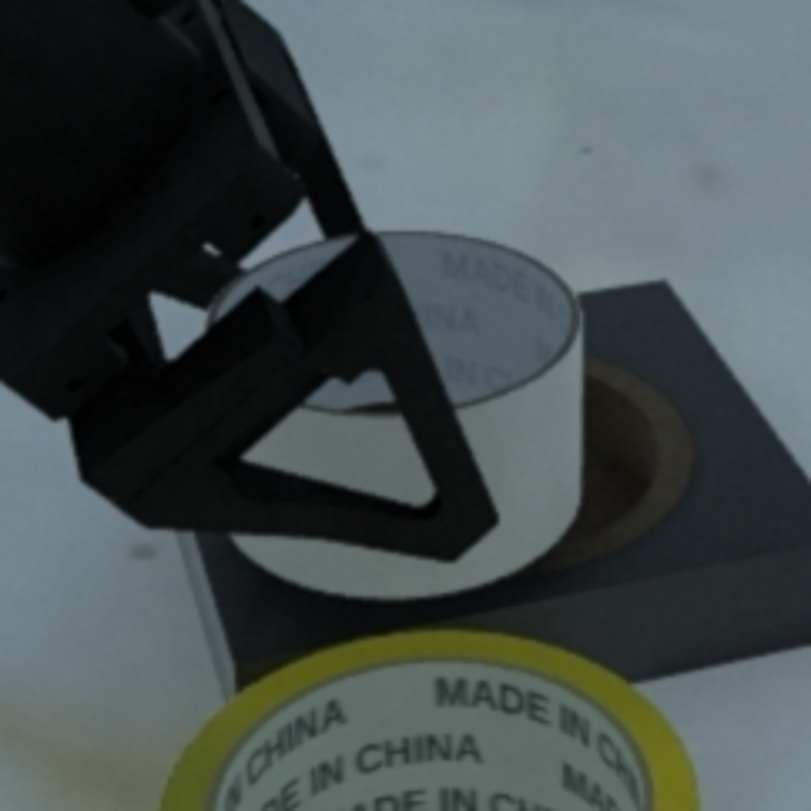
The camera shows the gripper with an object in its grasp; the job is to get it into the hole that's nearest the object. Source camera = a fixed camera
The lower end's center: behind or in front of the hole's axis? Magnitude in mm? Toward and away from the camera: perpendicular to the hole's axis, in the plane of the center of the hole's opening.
In front, 18.7 mm
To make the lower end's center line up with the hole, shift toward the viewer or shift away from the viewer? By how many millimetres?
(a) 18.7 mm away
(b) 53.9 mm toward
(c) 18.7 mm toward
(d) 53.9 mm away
a
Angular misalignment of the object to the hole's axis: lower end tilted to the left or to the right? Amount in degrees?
0°
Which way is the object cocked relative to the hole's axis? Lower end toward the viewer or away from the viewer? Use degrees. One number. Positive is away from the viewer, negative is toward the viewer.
-1
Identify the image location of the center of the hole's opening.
[485, 451]
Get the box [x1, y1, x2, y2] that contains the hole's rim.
[307, 358, 659, 556]
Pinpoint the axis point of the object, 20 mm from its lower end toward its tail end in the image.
[399, 415]
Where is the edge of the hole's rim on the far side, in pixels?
[479, 358]
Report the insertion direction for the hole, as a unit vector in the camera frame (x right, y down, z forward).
[-0.03, 0.85, 0.53]
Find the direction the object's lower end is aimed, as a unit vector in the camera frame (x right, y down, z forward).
[-0.03, 0.85, 0.52]
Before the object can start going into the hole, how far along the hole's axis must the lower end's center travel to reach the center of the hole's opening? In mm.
3.0 mm
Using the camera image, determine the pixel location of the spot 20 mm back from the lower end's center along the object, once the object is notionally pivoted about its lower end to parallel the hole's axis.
[398, 416]
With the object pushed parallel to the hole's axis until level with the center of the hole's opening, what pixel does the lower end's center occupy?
[403, 501]
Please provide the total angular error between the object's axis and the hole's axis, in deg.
1°
